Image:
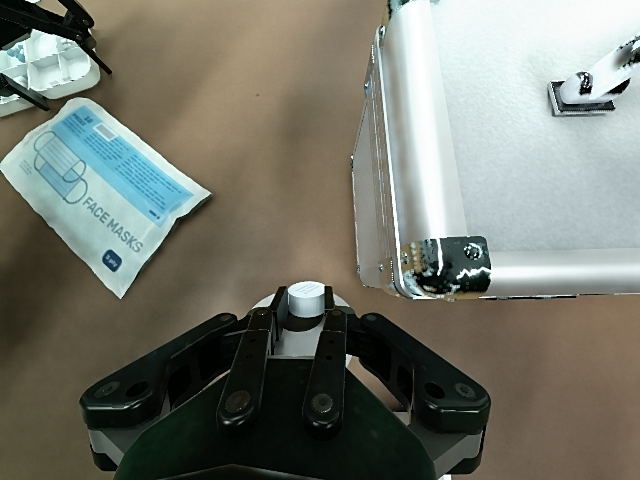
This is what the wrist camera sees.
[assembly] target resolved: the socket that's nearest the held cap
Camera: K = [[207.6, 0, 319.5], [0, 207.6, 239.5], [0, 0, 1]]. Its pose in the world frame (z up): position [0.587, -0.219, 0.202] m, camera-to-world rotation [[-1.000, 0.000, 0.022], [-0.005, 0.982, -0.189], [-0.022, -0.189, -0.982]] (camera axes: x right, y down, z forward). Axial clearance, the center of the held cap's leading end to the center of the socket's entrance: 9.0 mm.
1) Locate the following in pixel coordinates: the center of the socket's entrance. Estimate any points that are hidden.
(300, 315)
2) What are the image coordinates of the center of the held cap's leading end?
(308, 307)
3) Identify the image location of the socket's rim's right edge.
(320, 314)
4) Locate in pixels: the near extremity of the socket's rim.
(300, 330)
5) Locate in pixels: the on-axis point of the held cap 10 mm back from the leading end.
(307, 295)
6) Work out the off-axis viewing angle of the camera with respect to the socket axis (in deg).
53
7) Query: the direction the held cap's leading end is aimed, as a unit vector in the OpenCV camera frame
[0.02, 0.99, 0.17]
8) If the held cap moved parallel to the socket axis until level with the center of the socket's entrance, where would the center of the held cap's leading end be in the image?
(308, 316)
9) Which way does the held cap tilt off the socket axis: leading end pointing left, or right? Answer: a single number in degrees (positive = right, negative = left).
0
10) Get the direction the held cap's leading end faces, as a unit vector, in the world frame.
[-0.02, 0.93, -0.35]
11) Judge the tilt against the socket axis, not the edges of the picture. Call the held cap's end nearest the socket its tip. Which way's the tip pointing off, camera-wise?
Toward the camera.
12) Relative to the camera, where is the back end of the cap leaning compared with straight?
Away from the camera
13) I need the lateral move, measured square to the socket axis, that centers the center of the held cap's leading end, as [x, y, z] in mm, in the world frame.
[6.7, -0.7, -1.3]
